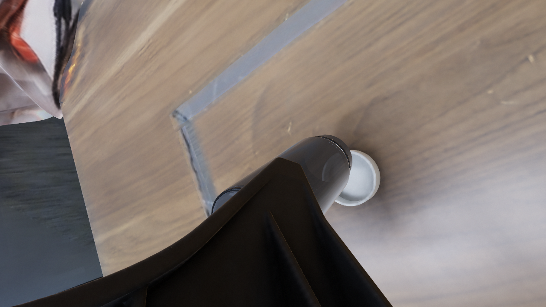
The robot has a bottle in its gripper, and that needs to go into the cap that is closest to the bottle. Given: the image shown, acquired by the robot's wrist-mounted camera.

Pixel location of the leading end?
(327, 158)
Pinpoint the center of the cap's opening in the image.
(347, 178)
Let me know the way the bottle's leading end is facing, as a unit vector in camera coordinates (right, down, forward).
[0.49, -0.31, 0.81]
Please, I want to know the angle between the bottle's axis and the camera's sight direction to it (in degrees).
28
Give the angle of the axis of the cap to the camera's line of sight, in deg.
20
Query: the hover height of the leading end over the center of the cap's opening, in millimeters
17.1
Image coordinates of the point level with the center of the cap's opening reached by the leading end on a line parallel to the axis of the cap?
(337, 157)
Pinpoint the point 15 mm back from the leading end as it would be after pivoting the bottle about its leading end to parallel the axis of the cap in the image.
(316, 160)
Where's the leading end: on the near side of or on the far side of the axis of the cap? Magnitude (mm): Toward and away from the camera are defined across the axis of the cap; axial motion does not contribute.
3.0 mm to the far side
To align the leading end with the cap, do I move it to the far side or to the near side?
Near side
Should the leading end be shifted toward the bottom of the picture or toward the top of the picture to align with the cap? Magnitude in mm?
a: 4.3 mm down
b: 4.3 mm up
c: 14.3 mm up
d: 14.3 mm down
d
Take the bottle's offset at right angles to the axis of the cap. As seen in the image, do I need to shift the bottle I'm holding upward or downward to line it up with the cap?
downward
